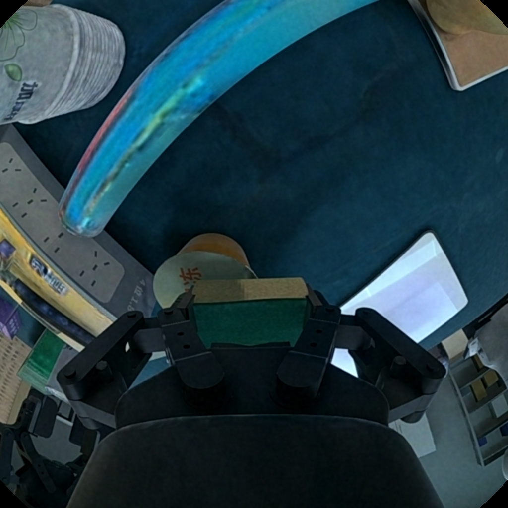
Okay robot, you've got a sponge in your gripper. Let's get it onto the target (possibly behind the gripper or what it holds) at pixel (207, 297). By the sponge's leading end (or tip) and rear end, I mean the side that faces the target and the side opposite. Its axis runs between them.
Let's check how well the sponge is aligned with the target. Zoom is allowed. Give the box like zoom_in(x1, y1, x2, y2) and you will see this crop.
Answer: zoom_in(90, 130, 370, 410)
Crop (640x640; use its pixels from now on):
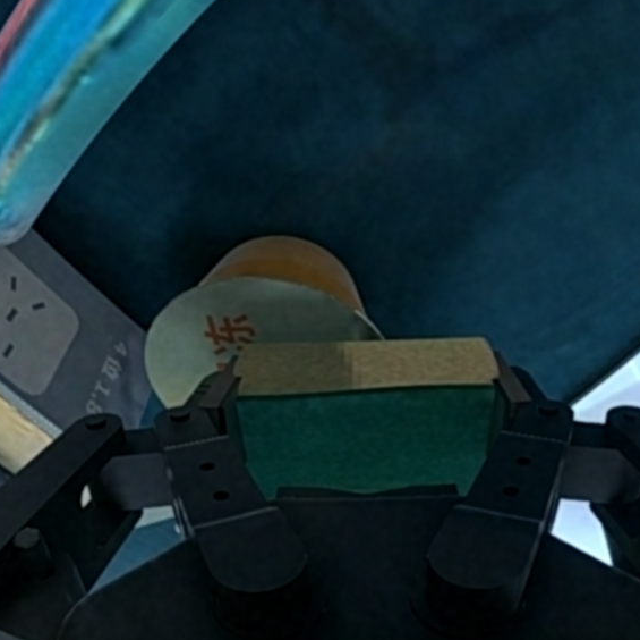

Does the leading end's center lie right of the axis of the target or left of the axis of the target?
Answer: Right
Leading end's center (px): [373, 475]
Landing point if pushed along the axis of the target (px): [372, 446]
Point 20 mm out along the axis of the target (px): [259, 433]

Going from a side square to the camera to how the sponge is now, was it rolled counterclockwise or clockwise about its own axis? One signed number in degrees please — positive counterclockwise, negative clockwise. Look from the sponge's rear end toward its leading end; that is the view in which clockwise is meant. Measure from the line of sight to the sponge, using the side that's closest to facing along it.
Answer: 0

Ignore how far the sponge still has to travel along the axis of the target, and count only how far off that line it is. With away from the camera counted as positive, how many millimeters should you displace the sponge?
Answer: -30.0 mm

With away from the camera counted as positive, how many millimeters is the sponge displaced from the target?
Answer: 30.0 mm

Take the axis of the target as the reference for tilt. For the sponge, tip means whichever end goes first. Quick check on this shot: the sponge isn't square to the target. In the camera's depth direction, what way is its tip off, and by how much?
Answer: Away from the camera, 12°
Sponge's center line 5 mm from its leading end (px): [373, 486]
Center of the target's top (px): [267, 383]
